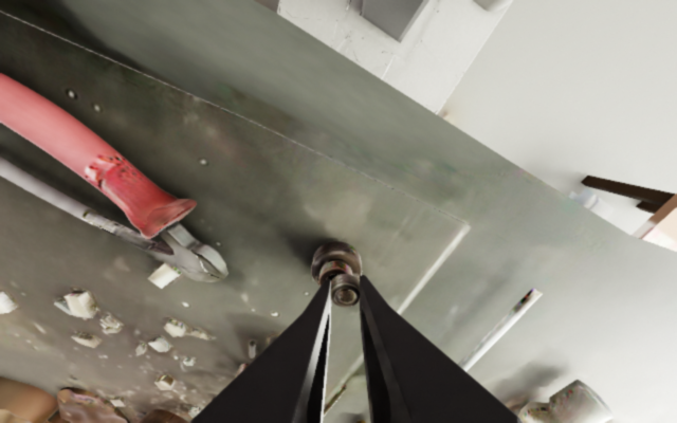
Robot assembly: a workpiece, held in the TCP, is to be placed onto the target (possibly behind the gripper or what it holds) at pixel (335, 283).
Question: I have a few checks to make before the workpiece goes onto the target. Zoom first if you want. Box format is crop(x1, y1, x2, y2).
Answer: crop(300, 220, 410, 330)
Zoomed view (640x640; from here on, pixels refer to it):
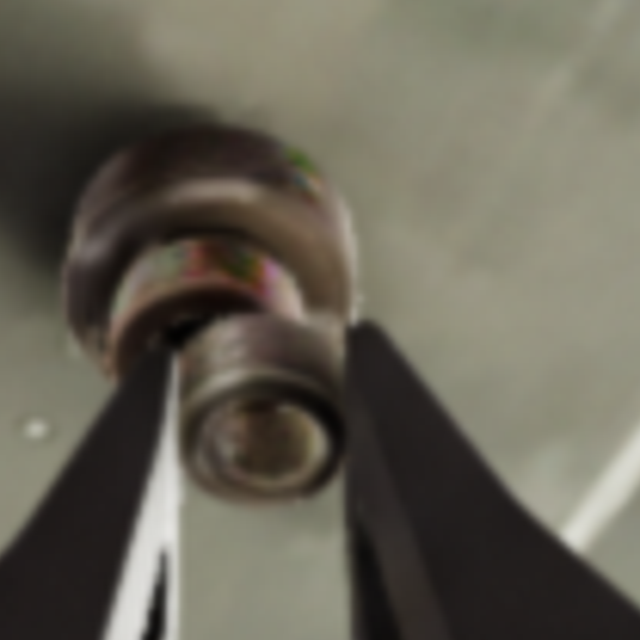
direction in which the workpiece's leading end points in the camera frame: [0.02, -0.41, 0.91]
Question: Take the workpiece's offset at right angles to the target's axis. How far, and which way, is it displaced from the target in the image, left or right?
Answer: 5.1 mm right
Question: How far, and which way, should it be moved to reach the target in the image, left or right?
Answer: 5.1 mm left
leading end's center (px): (259, 374)
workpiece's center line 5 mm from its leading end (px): (260, 415)
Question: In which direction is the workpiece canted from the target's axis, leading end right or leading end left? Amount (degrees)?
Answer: left, 1°
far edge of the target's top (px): (204, 443)
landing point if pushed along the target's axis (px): (259, 363)
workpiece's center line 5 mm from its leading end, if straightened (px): (259, 414)
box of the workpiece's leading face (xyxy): [174, 307, 344, 438]
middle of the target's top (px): (205, 367)
